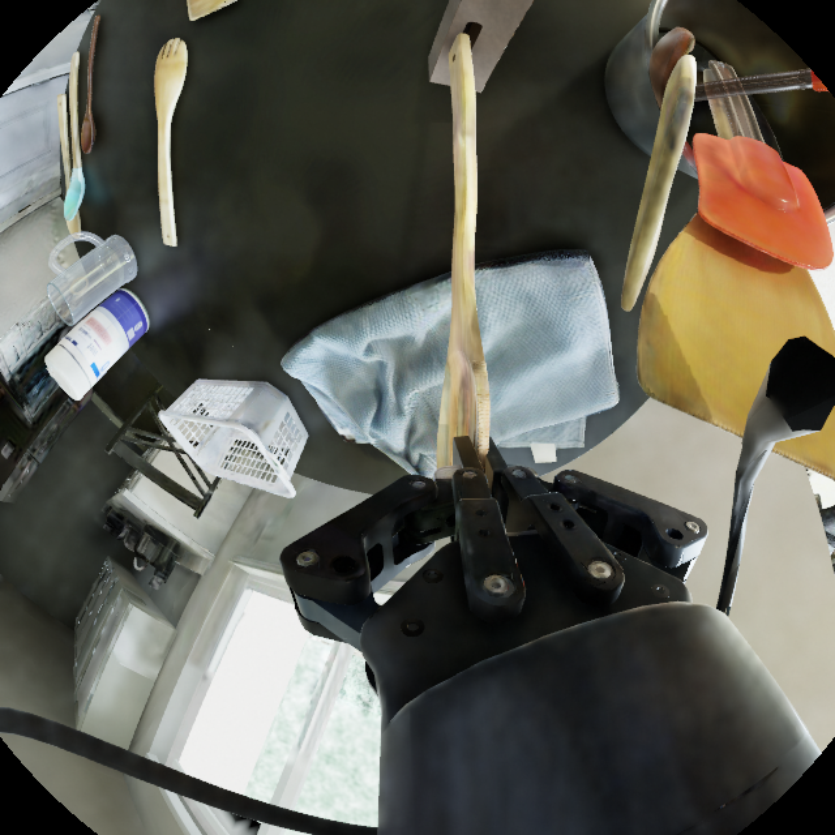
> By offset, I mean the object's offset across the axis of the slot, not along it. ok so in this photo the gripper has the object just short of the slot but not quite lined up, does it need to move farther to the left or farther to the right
farther to the right

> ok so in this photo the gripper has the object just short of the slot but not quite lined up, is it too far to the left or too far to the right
too far to the left

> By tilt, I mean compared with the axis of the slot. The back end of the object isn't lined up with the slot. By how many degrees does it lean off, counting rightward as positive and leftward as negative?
-3°

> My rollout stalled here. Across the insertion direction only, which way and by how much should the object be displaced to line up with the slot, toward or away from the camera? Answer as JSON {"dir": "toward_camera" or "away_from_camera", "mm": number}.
{"dir": "toward_camera", "mm": 3.4}

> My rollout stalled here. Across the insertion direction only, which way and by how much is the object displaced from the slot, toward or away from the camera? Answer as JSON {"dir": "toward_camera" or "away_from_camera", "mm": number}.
{"dir": "away_from_camera", "mm": 3.4}

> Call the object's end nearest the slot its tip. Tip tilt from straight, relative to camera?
9° toward the camera.
